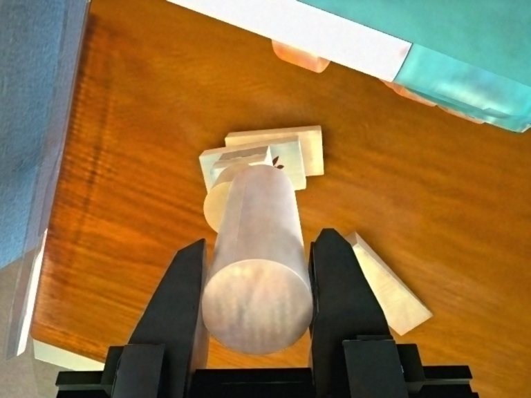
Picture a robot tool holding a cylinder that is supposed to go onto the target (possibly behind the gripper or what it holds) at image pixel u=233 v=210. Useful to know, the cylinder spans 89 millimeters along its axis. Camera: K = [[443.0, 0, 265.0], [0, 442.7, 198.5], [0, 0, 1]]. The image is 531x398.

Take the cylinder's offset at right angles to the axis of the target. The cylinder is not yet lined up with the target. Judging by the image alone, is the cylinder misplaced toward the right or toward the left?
Toward the right
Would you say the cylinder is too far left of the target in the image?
No
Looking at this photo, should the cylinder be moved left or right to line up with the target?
It should be moved left.
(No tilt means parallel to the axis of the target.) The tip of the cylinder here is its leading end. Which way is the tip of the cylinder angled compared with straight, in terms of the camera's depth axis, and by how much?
Away from the camera, 3°
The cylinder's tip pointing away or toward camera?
away
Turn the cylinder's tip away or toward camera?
toward
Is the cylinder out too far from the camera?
No
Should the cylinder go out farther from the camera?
Yes
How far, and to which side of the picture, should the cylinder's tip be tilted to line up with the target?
4° to the right
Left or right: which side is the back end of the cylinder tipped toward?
Right
